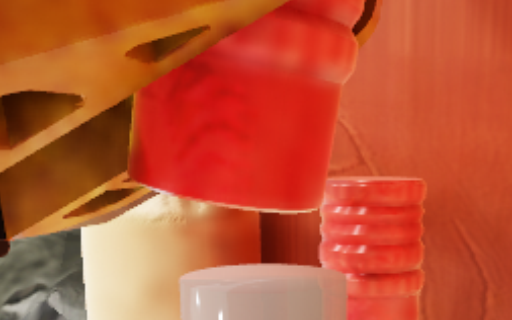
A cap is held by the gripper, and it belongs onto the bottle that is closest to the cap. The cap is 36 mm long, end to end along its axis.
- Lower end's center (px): (226, 193)
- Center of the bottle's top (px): (264, 276)
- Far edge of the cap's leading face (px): (229, 181)
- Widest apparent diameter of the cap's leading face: 197 px
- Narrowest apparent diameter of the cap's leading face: 27 px
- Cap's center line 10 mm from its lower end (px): (239, 96)
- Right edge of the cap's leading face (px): (321, 208)
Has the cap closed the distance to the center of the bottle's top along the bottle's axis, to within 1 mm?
No
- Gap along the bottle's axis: 9 mm
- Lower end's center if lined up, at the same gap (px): (261, 193)
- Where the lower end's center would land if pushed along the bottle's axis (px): (230, 276)
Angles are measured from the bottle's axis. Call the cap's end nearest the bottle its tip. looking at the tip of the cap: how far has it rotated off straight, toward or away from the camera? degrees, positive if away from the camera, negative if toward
+5°
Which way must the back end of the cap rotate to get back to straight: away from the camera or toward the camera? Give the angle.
Away from the camera, 5°
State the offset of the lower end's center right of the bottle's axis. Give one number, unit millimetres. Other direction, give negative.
-4
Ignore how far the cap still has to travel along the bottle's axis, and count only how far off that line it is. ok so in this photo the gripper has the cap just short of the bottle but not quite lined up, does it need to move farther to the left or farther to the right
farther to the right
